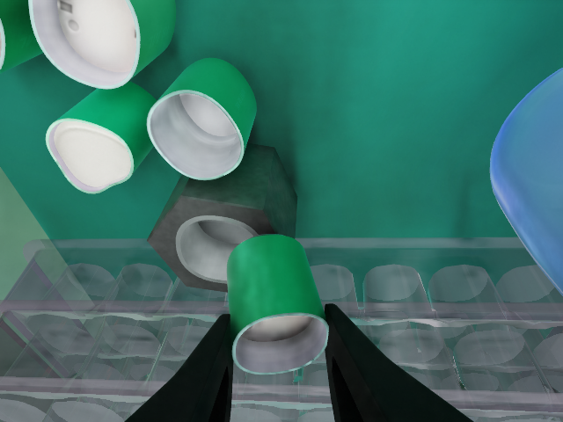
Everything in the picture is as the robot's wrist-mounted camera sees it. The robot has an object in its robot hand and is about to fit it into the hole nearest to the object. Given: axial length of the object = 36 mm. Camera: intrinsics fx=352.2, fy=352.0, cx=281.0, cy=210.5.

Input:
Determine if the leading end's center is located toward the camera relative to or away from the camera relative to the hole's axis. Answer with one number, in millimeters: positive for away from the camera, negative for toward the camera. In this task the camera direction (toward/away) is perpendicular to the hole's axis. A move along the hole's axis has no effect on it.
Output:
-5

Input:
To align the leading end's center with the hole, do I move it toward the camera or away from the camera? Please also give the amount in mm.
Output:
away, 5 mm

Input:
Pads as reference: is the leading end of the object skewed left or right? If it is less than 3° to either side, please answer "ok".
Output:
left

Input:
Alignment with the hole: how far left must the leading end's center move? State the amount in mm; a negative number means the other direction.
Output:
17

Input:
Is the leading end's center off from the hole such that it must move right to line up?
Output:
no

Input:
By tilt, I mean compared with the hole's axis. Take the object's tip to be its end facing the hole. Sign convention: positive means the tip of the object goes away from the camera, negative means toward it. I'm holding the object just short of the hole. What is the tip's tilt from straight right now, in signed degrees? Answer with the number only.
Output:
4

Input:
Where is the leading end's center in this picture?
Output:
(264, 258)

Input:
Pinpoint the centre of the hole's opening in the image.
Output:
(220, 252)

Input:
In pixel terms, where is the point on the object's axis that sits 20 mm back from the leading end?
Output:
(273, 302)

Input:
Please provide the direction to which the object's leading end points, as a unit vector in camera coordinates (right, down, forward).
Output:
[-0.17, -0.61, 0.77]

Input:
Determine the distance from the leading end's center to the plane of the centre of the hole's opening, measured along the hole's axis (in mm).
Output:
3 mm
